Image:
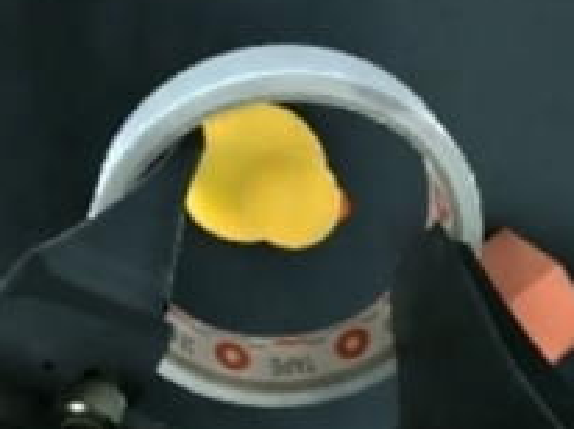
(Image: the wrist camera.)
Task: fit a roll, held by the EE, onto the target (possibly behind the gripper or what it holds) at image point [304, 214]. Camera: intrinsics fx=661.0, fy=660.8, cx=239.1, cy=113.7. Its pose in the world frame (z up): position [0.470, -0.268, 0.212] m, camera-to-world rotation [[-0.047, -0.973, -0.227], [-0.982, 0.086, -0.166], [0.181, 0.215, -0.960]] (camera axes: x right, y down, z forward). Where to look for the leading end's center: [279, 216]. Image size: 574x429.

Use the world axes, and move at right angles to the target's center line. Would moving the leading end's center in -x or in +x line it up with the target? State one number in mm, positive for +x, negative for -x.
-7.6

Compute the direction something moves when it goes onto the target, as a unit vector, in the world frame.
[0.00, 0.00, -1.00]

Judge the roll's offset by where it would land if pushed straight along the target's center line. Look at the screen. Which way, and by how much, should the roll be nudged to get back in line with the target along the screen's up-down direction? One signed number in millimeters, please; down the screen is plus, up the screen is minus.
+7.0 mm

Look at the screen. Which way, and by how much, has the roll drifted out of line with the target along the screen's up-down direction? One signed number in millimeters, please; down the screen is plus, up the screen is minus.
-7.0 mm

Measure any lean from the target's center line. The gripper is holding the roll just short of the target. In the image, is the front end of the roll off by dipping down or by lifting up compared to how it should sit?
up

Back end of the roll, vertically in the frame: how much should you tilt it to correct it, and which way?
11°, up

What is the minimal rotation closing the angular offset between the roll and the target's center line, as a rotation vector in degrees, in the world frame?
[8, 11, 0]

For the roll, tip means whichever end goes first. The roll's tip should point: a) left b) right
a

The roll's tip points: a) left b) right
b

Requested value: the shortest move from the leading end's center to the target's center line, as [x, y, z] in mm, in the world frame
[-7.6, -11.4, 0.0]
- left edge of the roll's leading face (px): [97, 215]
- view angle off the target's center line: 27°
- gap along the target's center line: 17.2 mm
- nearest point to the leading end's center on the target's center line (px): [323, 239]
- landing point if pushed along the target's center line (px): [264, 193]
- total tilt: 13°
